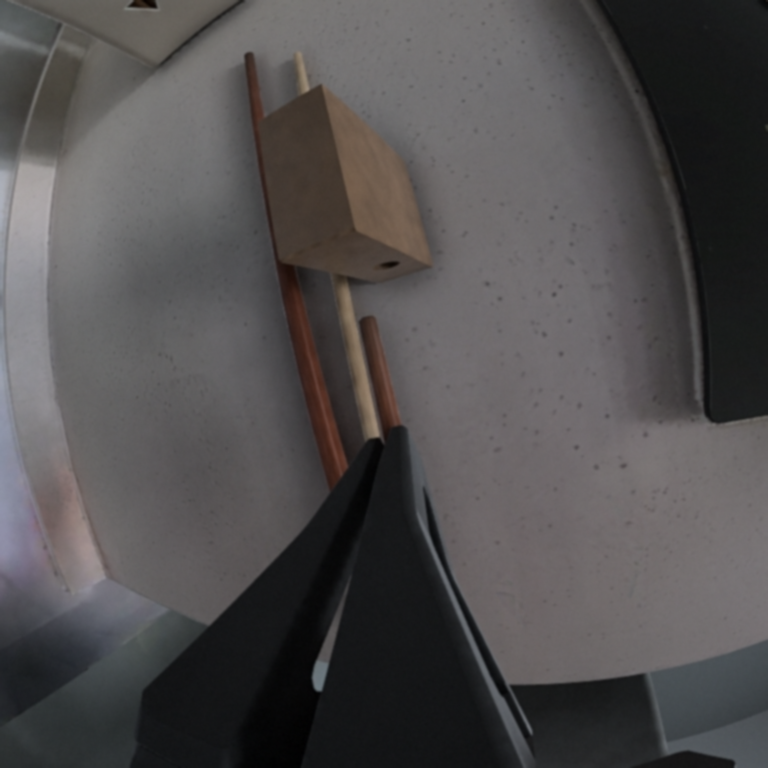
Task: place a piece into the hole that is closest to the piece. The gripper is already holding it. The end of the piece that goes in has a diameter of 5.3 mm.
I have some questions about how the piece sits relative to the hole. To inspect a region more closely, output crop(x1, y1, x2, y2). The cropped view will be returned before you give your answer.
crop(280, 250, 470, 440)
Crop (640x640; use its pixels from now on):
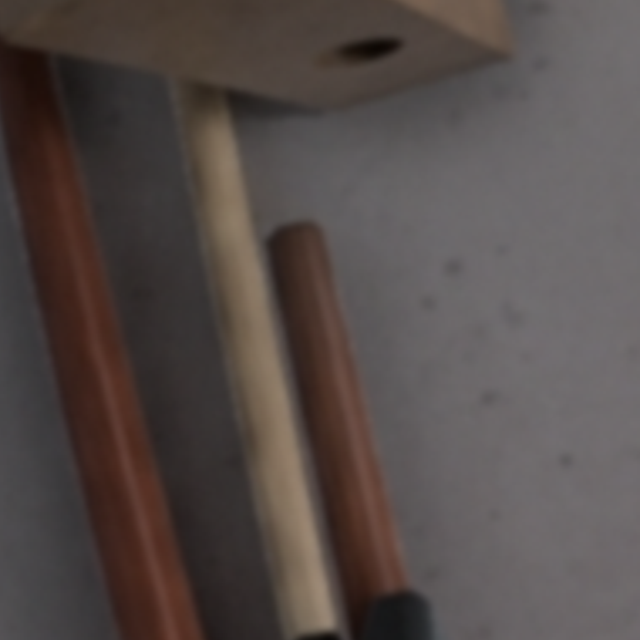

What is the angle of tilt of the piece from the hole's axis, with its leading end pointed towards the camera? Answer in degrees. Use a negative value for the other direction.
0
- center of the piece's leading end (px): (290, 226)
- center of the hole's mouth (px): (358, 53)
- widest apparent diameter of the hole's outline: 94 px
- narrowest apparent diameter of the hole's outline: 23 px
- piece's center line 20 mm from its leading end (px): (350, 487)
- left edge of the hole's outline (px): (312, 63)
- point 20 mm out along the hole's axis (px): (416, 302)
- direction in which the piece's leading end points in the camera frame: [-0.22, -0.97, -0.05]
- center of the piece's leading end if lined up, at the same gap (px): (394, 207)
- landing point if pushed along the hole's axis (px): (255, 68)
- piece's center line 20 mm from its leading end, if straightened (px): (349, 487)
